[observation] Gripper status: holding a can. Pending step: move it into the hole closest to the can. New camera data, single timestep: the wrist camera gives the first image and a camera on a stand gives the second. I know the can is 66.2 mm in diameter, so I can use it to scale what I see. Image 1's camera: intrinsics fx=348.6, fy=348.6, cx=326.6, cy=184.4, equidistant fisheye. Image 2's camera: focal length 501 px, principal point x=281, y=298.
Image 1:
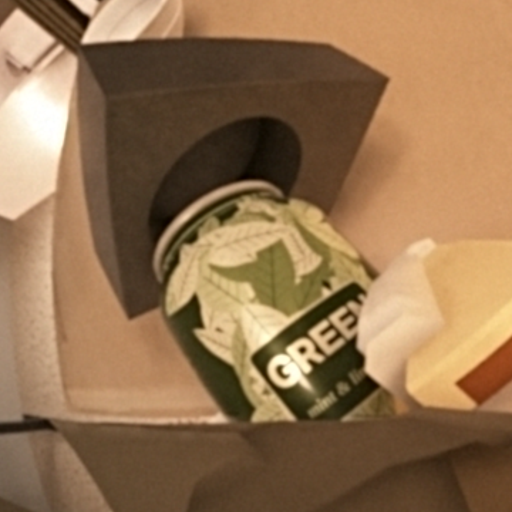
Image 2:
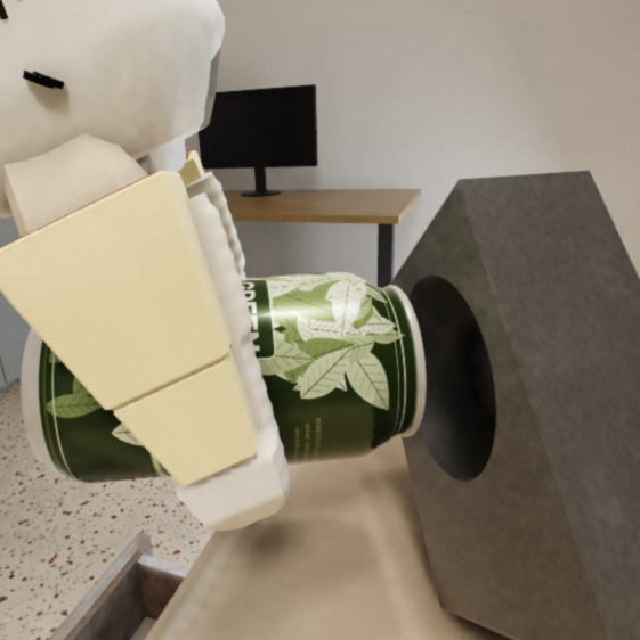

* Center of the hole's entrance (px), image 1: x=232, y=197
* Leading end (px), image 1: x=221, y=239
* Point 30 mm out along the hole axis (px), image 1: x=282, y=252
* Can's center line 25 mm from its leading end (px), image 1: x=260, y=291
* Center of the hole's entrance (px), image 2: x=439, y=375
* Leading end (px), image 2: x=399, y=359
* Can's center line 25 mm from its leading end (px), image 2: x=331, y=364
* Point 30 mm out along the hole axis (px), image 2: x=355, y=385
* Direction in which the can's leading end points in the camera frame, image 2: [0.99, -0.06, 0.08]
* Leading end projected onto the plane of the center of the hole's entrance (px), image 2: x=423, y=356
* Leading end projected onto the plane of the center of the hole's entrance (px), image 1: x=208, y=222
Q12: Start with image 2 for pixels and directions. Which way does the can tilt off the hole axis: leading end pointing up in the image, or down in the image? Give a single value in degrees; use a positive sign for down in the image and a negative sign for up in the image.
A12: 2
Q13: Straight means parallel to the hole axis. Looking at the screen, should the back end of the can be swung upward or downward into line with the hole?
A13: downward
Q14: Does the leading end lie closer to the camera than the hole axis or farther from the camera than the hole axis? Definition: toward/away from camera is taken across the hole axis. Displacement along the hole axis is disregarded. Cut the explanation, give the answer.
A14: Farther
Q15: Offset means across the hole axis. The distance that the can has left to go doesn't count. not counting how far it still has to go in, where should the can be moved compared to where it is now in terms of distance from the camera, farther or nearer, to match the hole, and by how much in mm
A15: nearer, 10.8 mm
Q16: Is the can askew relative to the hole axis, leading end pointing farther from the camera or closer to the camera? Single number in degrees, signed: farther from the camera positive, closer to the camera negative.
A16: -3
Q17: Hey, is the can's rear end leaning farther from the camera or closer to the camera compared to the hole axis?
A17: Farther
